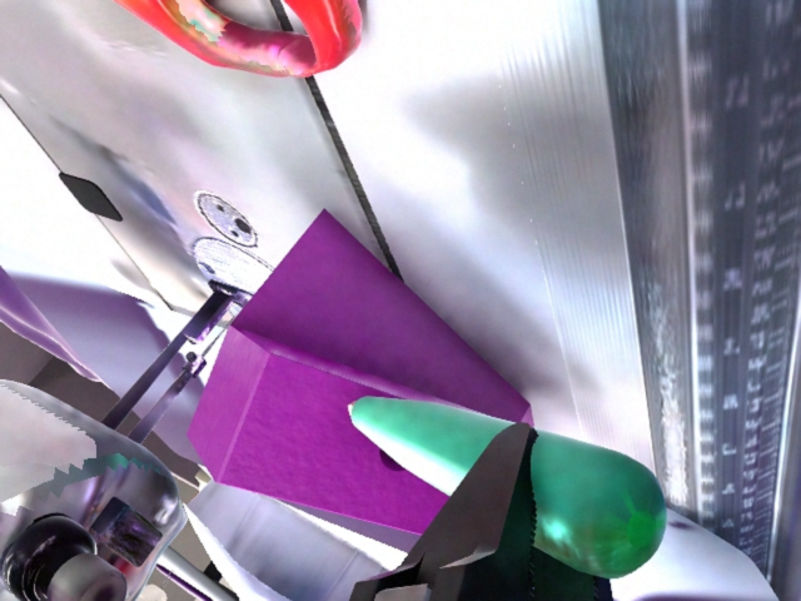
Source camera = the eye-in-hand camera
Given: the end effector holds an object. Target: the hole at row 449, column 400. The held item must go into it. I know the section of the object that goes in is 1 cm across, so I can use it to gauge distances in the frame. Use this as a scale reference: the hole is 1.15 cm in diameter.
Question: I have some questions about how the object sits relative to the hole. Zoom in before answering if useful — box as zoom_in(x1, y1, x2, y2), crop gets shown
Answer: zoom_in(210, 250, 440, 480)
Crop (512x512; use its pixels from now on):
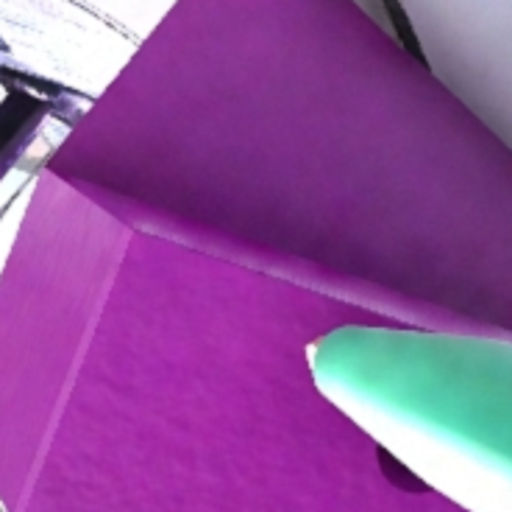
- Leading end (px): [310, 348]
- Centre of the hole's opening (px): [423, 444]
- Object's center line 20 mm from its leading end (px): [394, 384]
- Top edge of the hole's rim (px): [423, 394]
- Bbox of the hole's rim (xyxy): [376, 394, 469, 493]
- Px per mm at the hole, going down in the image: 8.5
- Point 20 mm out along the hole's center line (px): [503, 501]
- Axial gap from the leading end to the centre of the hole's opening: 2 mm
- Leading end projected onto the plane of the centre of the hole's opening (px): [302, 343]
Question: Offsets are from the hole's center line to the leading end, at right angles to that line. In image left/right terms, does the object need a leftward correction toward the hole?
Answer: No
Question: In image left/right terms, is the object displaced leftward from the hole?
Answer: Yes
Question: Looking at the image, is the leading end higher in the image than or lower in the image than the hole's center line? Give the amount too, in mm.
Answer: 13 mm higher
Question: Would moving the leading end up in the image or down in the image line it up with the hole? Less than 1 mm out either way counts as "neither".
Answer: Down
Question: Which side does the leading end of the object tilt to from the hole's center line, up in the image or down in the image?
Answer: Down
